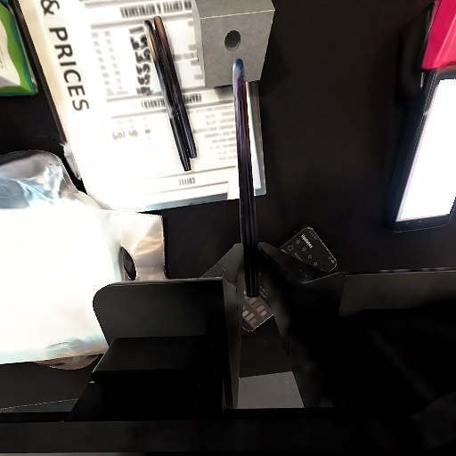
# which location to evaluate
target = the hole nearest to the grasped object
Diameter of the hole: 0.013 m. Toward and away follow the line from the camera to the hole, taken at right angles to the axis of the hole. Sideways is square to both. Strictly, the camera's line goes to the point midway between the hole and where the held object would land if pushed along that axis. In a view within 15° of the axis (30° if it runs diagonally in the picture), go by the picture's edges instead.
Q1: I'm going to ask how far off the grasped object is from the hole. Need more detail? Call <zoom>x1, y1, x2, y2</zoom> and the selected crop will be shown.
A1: <zoom>180, 0, 300, 120</zoom>
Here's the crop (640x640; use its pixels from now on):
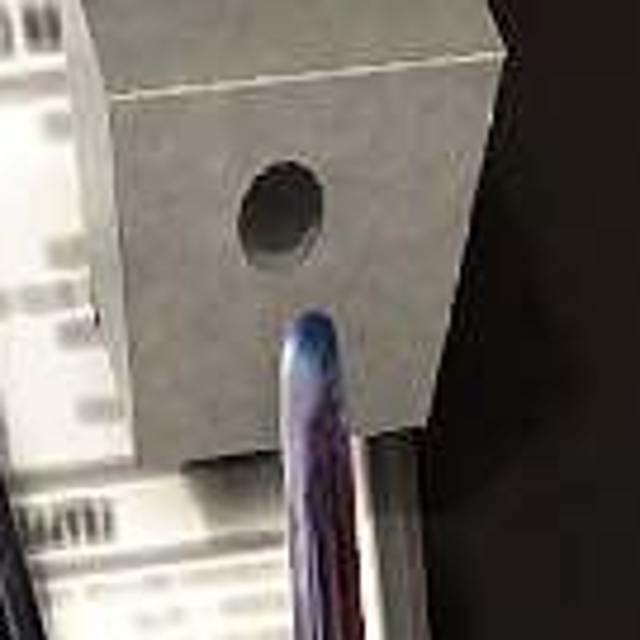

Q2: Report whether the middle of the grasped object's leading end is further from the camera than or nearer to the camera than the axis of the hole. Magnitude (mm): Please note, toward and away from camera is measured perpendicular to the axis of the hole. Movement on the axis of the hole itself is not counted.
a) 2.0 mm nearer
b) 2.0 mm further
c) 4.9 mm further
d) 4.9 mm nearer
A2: b

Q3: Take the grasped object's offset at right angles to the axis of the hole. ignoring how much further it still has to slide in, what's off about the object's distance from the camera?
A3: it's too far

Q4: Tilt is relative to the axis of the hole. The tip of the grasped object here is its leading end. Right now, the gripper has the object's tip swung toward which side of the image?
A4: Right

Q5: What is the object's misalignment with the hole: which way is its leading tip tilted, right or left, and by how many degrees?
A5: Right, 11 degrees

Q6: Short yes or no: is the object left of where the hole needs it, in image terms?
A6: Yes
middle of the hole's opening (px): (281, 220)
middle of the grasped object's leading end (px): (310, 338)
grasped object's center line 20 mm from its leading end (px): (318, 460)
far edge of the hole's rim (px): (296, 267)
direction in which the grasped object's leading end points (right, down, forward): [-0.04, -0.99, 0.17]
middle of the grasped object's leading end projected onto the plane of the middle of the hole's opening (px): (279, 239)
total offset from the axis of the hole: 2.2 mm
